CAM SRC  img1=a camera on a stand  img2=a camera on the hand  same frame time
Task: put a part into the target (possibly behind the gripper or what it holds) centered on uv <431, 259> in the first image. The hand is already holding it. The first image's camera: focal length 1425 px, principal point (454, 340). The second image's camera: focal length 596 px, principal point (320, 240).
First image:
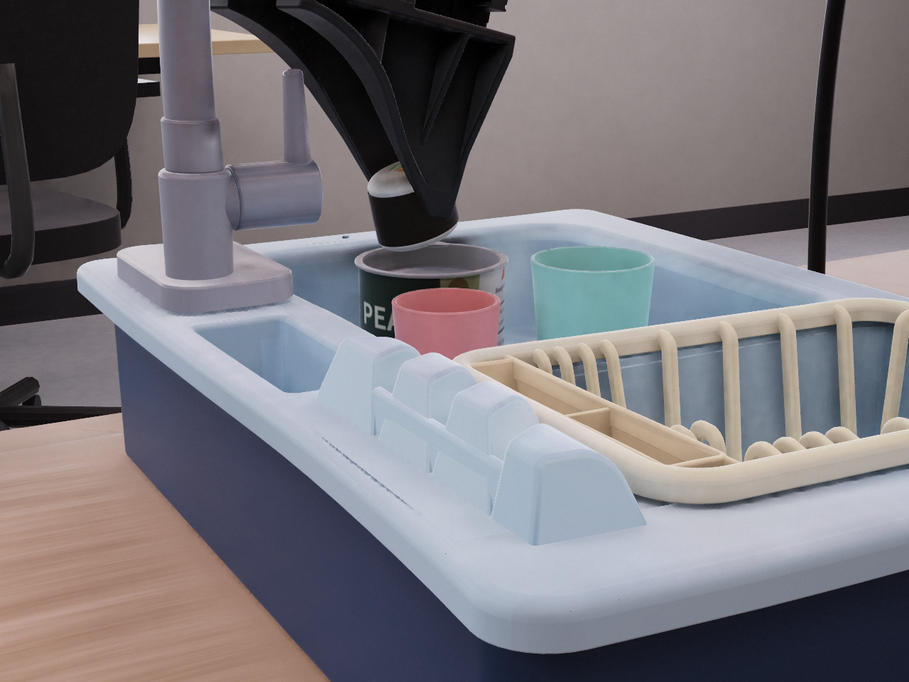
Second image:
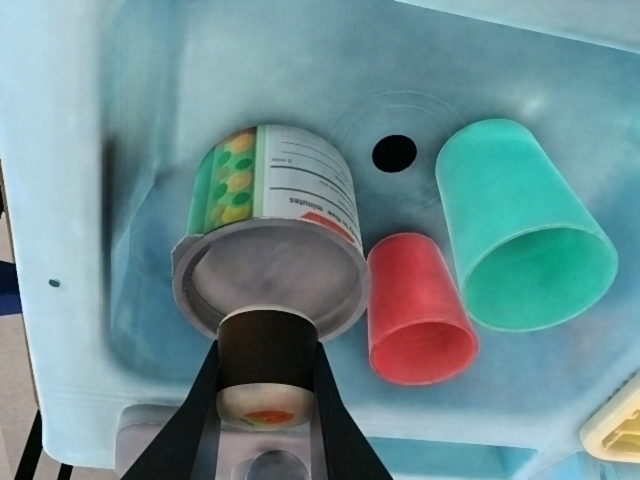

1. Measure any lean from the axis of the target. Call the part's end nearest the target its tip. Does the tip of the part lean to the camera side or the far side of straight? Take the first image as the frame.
It leans to the far side, by 9°.
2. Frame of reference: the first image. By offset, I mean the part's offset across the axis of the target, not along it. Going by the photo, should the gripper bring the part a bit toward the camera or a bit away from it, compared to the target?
A bit away from the camera, 1.3 mm.
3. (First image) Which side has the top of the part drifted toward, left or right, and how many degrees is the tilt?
Left, 12°
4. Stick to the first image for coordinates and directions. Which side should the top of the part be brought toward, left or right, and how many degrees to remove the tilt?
Right, 12°
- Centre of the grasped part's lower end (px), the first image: (420, 239)
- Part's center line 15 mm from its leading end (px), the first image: (412, 207)
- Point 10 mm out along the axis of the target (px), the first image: (431, 236)
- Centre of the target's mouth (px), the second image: (273, 292)
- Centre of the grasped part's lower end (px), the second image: (268, 322)
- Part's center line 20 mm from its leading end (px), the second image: (267, 380)
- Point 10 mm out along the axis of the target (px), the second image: (273, 315)
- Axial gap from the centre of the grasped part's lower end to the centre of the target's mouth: 9.0 mm
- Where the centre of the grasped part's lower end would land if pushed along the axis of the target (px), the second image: (268, 301)
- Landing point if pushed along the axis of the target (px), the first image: (420, 259)
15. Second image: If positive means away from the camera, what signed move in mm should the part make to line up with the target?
-4.5 mm
